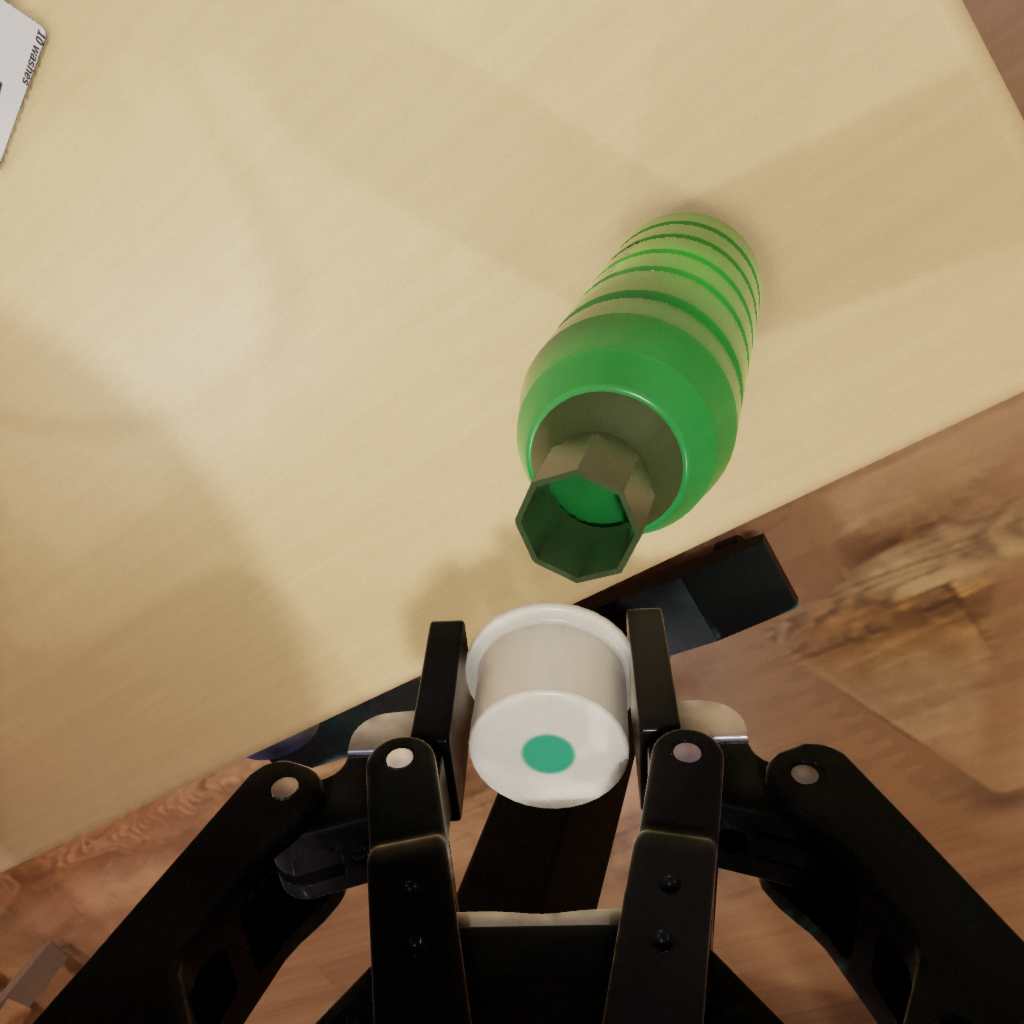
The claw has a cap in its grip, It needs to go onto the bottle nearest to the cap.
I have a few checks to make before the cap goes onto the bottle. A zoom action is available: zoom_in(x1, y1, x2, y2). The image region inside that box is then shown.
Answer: zoom_in(380, 420, 780, 820)
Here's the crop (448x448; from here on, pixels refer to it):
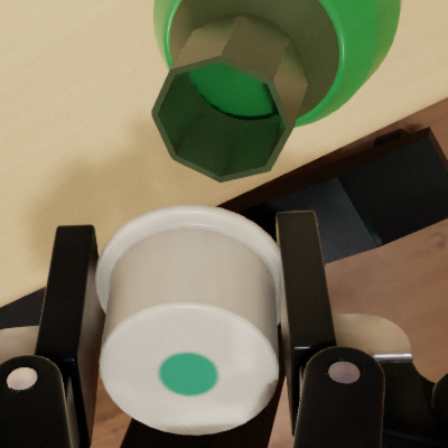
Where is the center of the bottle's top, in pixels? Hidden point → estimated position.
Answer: (220, 121)
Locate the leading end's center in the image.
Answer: (193, 281)
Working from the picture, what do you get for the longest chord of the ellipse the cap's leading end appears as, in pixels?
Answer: 194
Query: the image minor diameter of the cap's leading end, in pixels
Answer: 150
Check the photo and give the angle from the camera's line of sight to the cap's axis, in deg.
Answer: 41
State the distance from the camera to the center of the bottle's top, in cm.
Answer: 21.6 cm
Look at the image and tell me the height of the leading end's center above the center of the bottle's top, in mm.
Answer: 31.0
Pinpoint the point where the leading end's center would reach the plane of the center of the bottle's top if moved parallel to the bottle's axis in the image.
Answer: (228, 191)
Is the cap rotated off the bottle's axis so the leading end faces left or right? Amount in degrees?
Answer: 12 deg left
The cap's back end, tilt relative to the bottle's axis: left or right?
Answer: right
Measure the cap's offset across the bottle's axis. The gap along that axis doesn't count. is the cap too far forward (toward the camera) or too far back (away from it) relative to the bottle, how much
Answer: too far back, 15.0 mm
